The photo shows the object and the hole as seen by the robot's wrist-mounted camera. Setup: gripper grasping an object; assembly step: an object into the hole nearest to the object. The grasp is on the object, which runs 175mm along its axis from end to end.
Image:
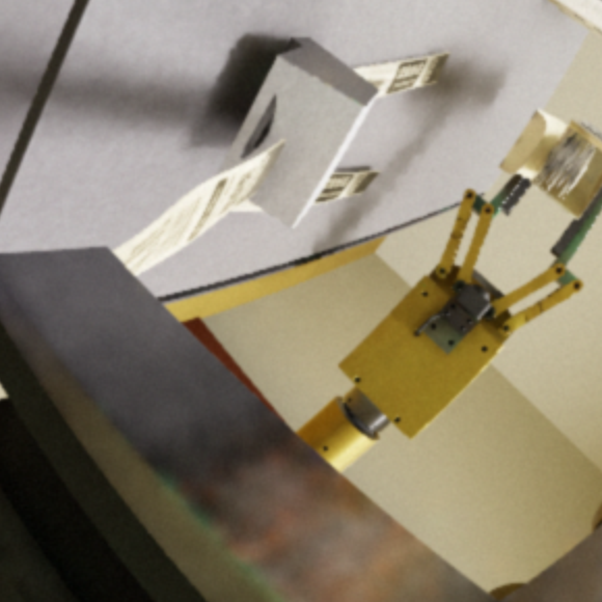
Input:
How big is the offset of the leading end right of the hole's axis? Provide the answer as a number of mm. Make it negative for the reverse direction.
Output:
7.3
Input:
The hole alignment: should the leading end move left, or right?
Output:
Left
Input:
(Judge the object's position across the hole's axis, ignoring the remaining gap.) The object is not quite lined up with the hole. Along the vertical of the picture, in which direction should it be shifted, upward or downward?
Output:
Upward
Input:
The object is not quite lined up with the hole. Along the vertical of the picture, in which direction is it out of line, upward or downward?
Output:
Downward
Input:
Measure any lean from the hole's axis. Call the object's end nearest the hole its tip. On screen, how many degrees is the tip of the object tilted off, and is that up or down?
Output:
5°, down
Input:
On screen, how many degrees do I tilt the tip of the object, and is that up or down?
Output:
5°, up
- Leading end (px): (271, 166)
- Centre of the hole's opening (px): (262, 129)
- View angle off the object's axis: 19°
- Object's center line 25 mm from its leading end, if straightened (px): (249, 185)
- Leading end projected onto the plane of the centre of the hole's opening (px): (278, 161)
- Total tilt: 6°
